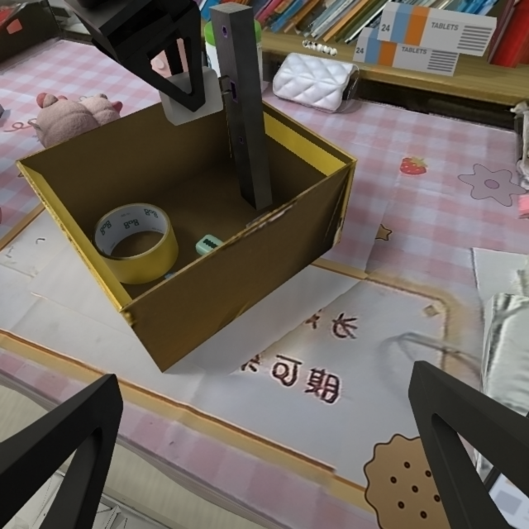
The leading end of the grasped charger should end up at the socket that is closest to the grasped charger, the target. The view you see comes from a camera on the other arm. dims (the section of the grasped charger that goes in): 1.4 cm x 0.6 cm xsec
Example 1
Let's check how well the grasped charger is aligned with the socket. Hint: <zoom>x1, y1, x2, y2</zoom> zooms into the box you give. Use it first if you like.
<zoom>170, 40, 270, 140</zoom>
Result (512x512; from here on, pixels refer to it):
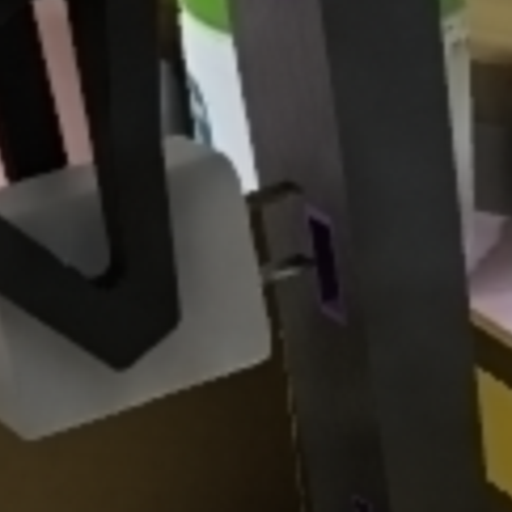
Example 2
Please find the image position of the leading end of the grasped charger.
[302, 223]
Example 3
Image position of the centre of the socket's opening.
[325, 266]
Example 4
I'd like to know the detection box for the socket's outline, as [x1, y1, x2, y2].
[308, 214, 342, 316]
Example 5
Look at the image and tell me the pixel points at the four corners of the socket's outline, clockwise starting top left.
[308, 214], [329, 226], [342, 316], [322, 303]
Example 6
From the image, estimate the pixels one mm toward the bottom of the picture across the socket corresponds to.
5.9
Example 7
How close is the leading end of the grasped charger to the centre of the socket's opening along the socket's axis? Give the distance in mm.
5 mm
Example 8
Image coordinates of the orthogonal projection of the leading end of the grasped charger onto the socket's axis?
[302, 273]
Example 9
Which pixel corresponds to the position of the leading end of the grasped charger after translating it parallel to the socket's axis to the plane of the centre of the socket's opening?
[326, 215]
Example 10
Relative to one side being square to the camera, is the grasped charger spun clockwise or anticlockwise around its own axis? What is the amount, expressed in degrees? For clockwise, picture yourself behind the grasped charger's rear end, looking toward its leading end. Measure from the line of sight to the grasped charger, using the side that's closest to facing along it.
Clockwise, 18°
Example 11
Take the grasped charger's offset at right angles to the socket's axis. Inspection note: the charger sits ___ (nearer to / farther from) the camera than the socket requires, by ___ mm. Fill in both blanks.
Nearer to, 7 mm
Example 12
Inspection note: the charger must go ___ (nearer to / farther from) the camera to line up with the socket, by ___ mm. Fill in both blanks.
Farther from, 7 mm
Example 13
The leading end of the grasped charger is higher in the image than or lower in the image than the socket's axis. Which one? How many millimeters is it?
Higher, 8 mm
